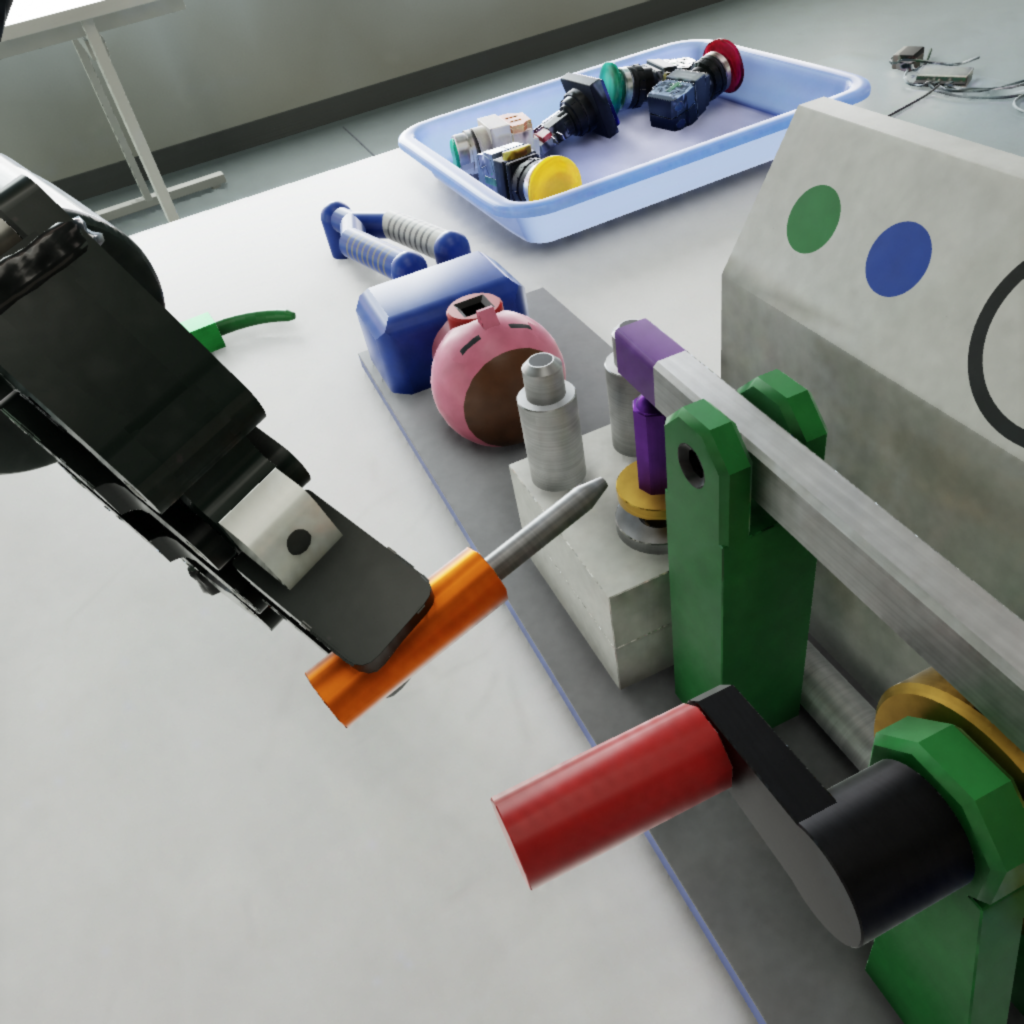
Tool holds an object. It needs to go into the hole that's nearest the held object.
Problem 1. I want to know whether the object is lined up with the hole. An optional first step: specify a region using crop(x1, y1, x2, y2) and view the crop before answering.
crop(400, 310, 730, 640)
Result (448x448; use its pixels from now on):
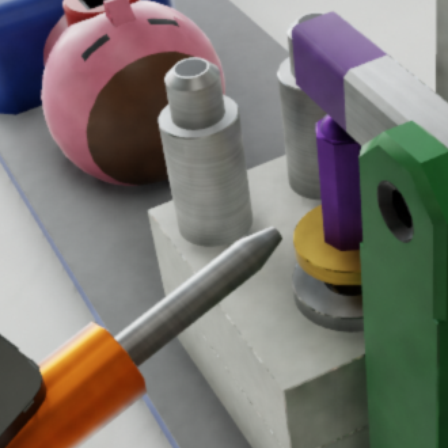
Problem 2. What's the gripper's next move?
Swing the object's back end 15.0° up in the image and 3.5° away from the camera, pivoting on its leading end. Shift the object 4.0 mm down in the image and 9.3 mm towards the camera. Then slide it straight in.
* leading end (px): (276, 233)
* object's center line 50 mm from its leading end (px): (33, 424)
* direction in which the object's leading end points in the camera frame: [0.77, -0.59, 0.25]
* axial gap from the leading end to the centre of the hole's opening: 16.5 mm
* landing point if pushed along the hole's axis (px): (364, 197)
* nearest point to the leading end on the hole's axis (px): (303, 249)
